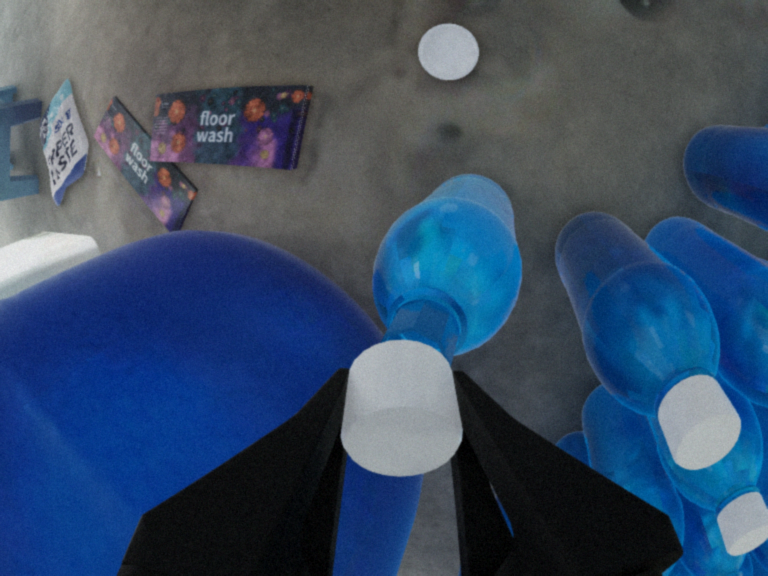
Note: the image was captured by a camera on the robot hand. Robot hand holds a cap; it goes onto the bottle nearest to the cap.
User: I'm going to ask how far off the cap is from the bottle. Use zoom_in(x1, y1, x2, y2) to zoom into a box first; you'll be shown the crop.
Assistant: zoom_in(290, 270, 510, 490)
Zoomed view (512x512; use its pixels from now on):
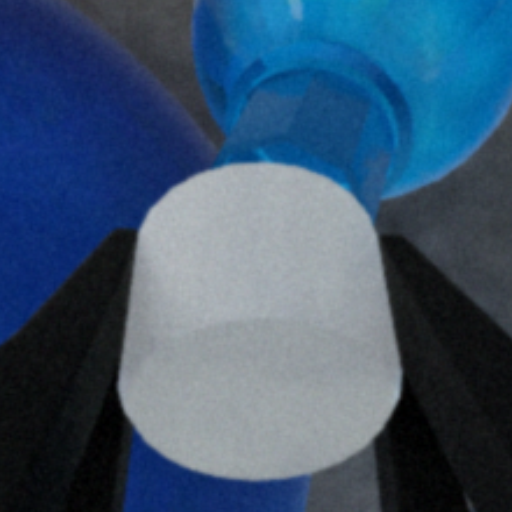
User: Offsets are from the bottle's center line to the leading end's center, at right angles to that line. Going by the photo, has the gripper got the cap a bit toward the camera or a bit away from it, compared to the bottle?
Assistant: A bit toward the camera, 1.6 mm.
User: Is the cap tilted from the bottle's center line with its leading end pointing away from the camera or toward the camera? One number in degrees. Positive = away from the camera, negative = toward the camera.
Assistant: -1
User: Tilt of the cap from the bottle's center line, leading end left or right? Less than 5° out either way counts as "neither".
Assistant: Left
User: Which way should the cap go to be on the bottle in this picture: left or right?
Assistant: right
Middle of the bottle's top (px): (283, 212)
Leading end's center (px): (256, 259)
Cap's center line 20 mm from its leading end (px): (259, 380)
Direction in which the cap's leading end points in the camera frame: [0.02, -0.48, 0.88]
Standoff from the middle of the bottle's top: 14.3 mm
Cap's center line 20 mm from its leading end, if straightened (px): (210, 362)
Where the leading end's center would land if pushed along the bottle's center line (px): (282, 201)
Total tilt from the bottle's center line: 17°
